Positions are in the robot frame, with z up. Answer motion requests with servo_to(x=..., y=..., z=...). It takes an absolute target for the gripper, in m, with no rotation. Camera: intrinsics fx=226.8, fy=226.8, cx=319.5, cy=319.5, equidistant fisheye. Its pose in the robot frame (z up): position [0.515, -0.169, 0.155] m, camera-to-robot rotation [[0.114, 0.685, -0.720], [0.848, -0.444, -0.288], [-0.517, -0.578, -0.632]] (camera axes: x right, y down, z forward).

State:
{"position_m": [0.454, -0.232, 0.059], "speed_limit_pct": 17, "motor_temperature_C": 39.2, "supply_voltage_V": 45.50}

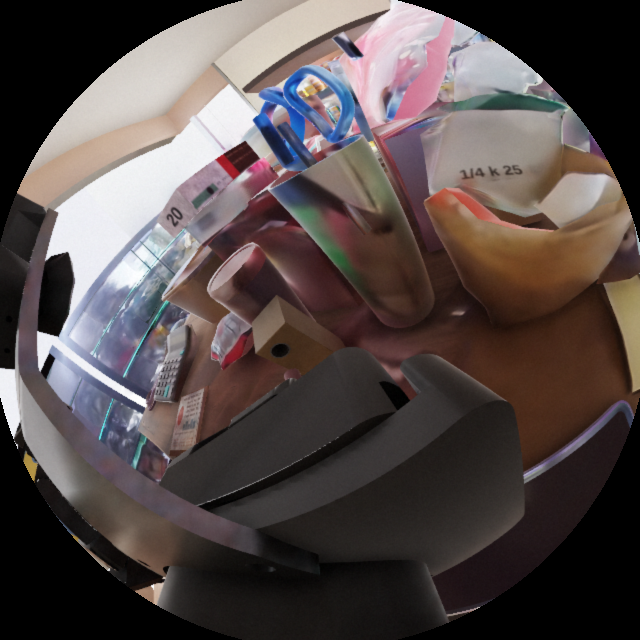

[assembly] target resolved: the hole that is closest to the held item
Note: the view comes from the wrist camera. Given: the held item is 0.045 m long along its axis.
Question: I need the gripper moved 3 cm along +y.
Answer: servo_to(x=0.454, y=-0.202, z=0.059)
